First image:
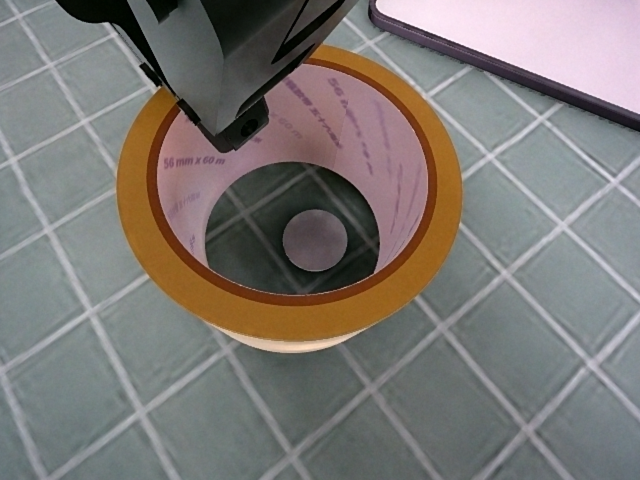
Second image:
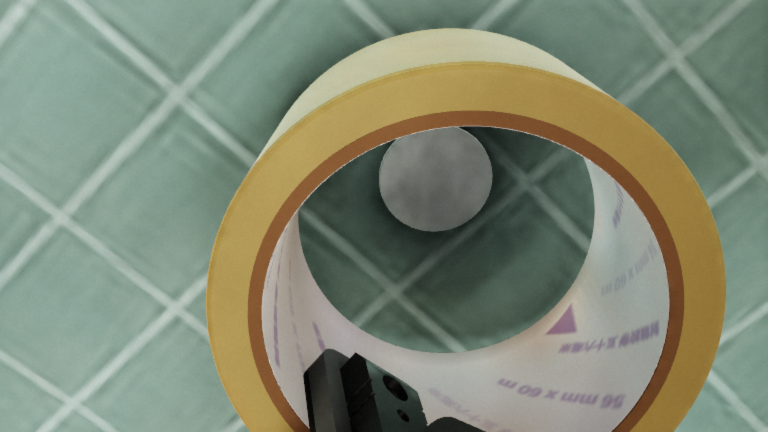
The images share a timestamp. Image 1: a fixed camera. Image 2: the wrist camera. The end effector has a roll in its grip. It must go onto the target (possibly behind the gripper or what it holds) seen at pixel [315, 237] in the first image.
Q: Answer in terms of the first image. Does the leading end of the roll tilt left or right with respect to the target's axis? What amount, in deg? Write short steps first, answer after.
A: Leading end at (294, 235)
50 mm back along its center line: (297, 171)
If it were straight, that would be at (283, 175)
The difference has a component of 14.0 px right
At about 3.51 px/mm, that's 14.0 / 3.51 = 4.0 mm
Its rear end leans asin(4.0 / 50) = 5° that way, so its leading end points left
Answer: left, 5 degrees

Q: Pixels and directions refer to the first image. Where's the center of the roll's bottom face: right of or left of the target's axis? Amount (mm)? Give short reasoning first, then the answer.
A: Leading end at (294, 235), target at (315, 237)
Gap along the axis ≈ 4.8 mm
Pushed straight on, it lands at (295, 239)
Its miss has a component of 20.4 px left
Scale that way ≈ 2.29 px/mm
Offset = 20.4 / 2.29 = 8.9 mm
Answer: left, 8.9 mm

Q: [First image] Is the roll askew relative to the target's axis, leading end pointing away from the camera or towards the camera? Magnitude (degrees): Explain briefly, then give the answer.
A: If it were straight, the roll would be seen about 20° from end-on
It's seen about 22° from end-on
Its rear end leans 22 - 20 = 2° away from the camera, so its leading end points towards the camera
Answer: towards, 2 degrees

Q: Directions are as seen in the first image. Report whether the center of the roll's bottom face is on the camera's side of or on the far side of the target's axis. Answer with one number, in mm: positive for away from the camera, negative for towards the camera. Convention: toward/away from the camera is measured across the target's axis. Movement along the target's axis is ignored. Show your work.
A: The first image: leading end at (294, 235), target at (315, 237)
The second image: leading end at (445, 222), target at (436, 182)
Let g be the gap along the axis, d the offset away from the first image's camera, and s the offset to the right in the first image
s ≈ -8.9 mm
In the first image it looks 0.8 mm out along the axis: 0.34 g + 0.94 d + 0.08 s = 0.8
In the second image it looks 10.0 mm out along the axis: 0.37 g - 0.02 d - 0.93 s = 10.0
Solving: g = 4.7 mm, d = -0.1 mm
Answer: -0.1
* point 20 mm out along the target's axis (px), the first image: (315, 219)
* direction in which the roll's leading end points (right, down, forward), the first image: [-0.09, 0.36, 0.93]
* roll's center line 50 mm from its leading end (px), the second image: (462, 314)
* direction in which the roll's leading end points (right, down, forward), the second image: [0.01, -0.34, 0.94]
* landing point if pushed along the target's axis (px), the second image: (443, 214)

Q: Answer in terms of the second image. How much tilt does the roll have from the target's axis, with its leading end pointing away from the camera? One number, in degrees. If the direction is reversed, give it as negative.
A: +5

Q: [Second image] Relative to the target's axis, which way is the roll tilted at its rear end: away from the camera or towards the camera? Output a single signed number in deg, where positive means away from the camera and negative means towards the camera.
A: -5
